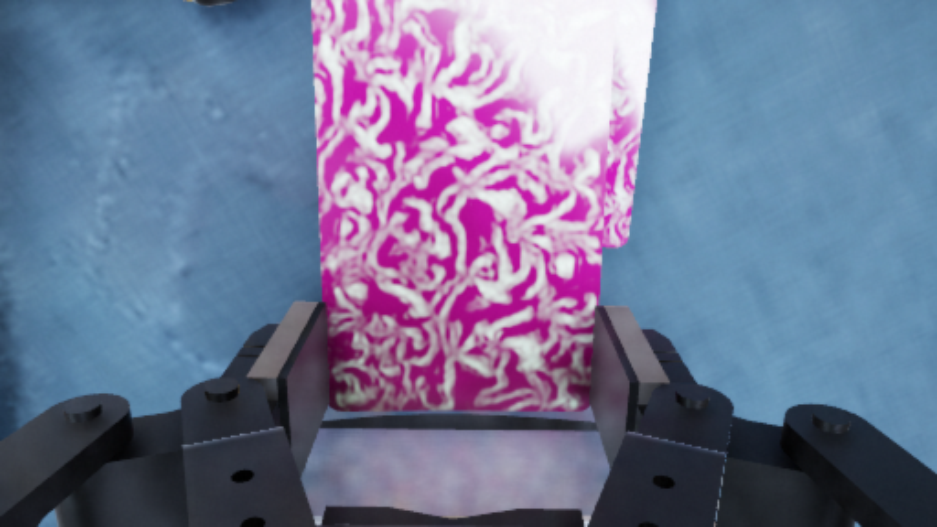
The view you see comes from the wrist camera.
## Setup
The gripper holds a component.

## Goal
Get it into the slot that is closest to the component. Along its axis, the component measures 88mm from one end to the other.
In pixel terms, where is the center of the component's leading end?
(460, 411)
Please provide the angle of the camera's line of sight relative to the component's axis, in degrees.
65°
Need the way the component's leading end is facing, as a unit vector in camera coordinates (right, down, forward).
[-0.01, 0.97, 0.24]
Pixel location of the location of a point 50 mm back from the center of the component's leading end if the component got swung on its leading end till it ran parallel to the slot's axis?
(462, 183)
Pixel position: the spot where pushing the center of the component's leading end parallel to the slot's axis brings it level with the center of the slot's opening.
(459, 432)
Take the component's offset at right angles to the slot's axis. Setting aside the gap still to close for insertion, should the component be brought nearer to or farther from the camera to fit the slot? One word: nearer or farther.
farther
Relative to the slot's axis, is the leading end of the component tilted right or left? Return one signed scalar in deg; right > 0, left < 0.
0
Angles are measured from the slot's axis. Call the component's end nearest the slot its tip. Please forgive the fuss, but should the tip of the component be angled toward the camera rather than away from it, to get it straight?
No
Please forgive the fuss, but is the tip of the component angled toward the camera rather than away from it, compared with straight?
Yes
